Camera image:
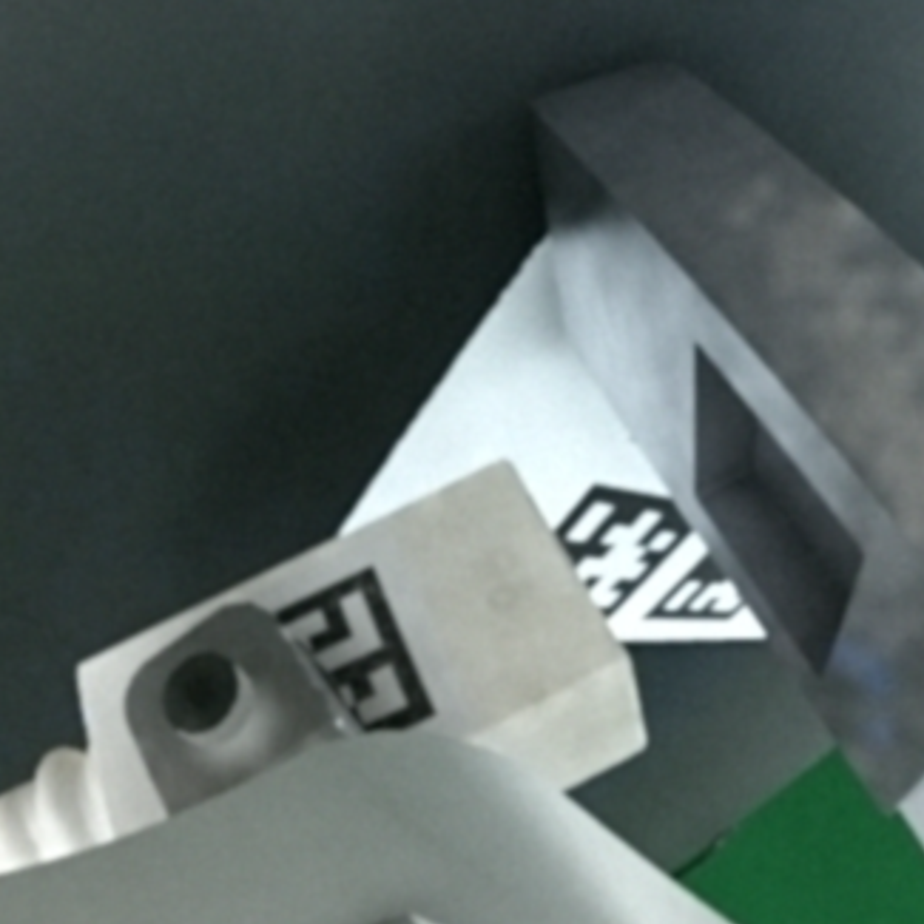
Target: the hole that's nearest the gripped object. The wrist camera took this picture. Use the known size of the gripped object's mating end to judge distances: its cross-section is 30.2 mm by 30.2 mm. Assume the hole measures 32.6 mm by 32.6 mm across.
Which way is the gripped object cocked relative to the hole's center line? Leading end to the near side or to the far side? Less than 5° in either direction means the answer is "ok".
ok
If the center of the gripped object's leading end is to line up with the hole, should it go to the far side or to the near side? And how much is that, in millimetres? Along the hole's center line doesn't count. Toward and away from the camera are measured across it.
Near side, 8.8 mm
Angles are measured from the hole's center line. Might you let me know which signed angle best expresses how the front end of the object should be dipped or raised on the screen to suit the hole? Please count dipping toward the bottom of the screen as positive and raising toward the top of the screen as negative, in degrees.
+2°
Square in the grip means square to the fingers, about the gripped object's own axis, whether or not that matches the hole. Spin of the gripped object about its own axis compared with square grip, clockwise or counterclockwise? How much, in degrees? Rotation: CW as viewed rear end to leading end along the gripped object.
Clockwise, 2°
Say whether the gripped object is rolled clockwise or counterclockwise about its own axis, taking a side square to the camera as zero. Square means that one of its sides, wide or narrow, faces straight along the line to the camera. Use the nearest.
Counterclockwise
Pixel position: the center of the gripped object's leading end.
(581, 609)
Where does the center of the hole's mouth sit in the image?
(763, 520)
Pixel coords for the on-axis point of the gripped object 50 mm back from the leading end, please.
(221, 783)
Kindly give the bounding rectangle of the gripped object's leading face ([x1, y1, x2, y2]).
[507, 452, 648, 747]
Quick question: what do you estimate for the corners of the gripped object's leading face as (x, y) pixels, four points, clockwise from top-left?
(507, 452), (631, 660), (648, 747), (547, 574)
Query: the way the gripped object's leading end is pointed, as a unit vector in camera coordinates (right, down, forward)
[0.88, -0.43, 0.21]
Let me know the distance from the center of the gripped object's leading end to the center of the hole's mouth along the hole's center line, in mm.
22.8 mm
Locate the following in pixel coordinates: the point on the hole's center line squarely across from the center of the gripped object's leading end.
(589, 605)
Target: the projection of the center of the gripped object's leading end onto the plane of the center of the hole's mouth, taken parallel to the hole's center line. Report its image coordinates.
(742, 530)
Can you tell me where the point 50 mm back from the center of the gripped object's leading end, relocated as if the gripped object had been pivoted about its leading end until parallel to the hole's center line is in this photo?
(215, 773)
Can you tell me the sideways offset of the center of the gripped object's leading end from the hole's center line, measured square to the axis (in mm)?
8.8 mm
